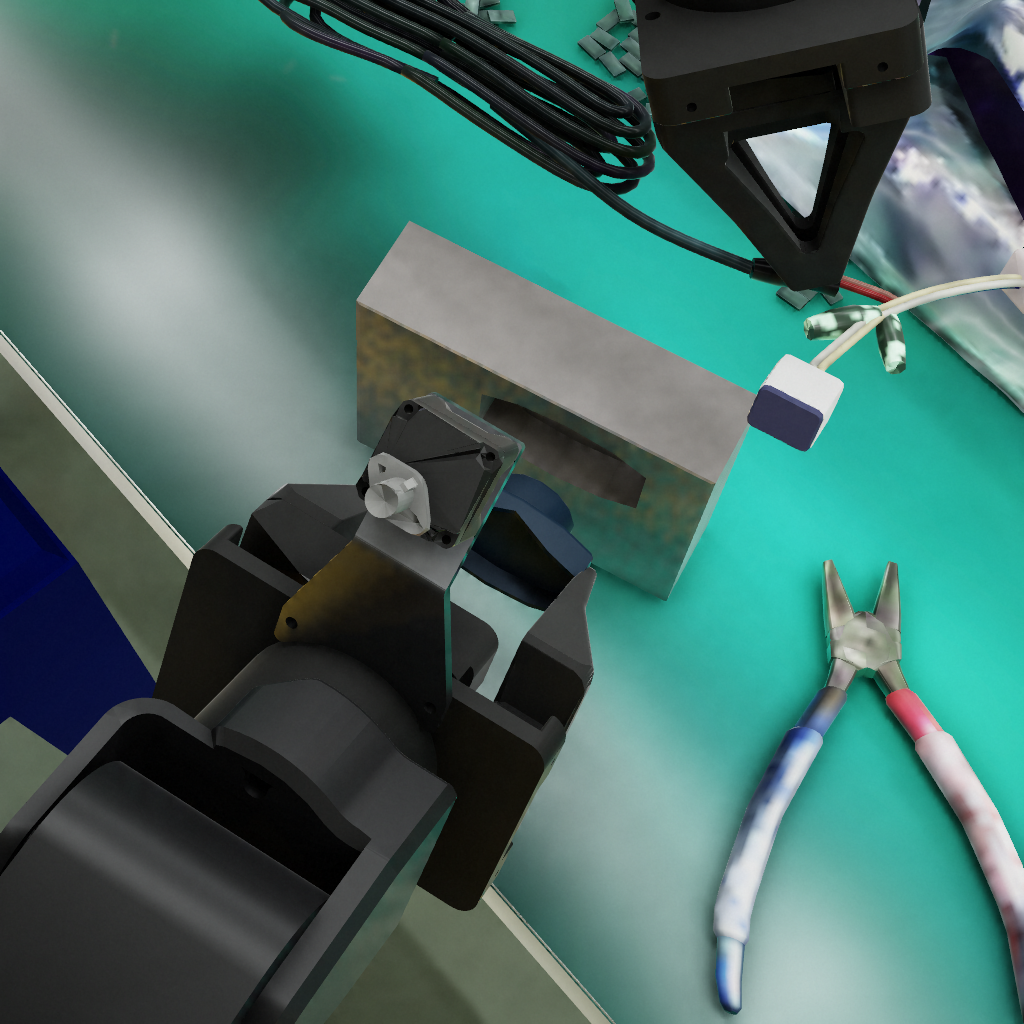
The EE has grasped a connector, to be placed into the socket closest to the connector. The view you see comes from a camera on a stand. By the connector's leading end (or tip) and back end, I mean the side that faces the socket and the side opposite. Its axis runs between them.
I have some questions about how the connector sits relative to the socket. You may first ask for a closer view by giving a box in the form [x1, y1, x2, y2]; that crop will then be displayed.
[390, 310, 750, 670]
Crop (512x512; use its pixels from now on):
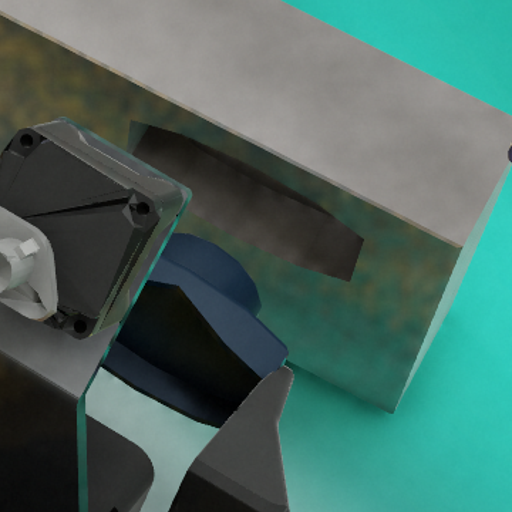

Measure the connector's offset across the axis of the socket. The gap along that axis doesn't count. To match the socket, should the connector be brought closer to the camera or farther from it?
Closer

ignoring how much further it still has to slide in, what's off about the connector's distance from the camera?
it's too far

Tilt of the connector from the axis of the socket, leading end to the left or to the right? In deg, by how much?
right, 5°

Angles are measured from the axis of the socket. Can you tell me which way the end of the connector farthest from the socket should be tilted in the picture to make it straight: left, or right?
Right

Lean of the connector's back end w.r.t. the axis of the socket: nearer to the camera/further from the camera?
nearer

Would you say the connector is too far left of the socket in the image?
No

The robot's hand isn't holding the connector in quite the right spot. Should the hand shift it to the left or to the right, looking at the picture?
It should shift it to the left.
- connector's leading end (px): (205, 275)
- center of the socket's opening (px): (241, 201)
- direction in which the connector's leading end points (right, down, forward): [0.49, -0.63, 0.61]
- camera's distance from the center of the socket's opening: 56.6 cm
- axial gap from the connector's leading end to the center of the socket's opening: 18 mm
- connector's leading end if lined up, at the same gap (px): (201, 269)
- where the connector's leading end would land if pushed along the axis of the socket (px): (244, 208)
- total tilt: 16°
